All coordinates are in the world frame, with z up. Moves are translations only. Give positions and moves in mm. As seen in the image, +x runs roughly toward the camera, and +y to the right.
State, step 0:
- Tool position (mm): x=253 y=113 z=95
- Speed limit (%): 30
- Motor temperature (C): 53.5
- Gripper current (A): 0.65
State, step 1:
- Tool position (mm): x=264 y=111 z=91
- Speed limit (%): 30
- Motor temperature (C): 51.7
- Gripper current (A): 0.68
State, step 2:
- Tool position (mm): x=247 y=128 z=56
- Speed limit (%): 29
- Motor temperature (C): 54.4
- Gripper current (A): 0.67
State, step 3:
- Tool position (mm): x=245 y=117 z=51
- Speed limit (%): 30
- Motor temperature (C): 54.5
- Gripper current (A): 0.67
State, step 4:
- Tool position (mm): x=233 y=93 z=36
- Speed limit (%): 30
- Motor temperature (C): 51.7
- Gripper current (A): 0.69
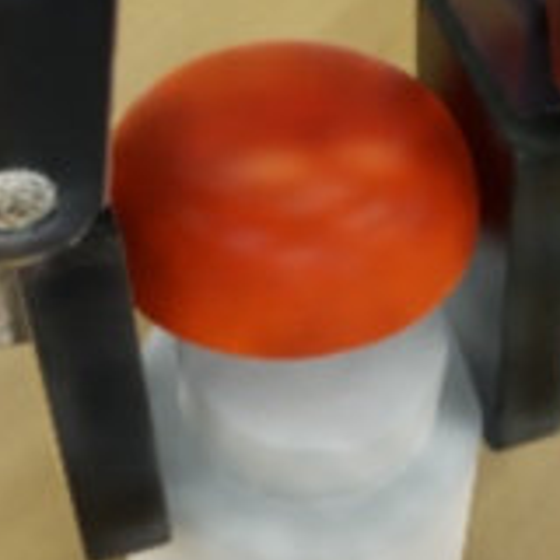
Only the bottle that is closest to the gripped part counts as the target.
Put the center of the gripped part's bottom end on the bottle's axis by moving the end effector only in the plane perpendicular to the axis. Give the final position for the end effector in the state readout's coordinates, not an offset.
x=239 y=95 z=36
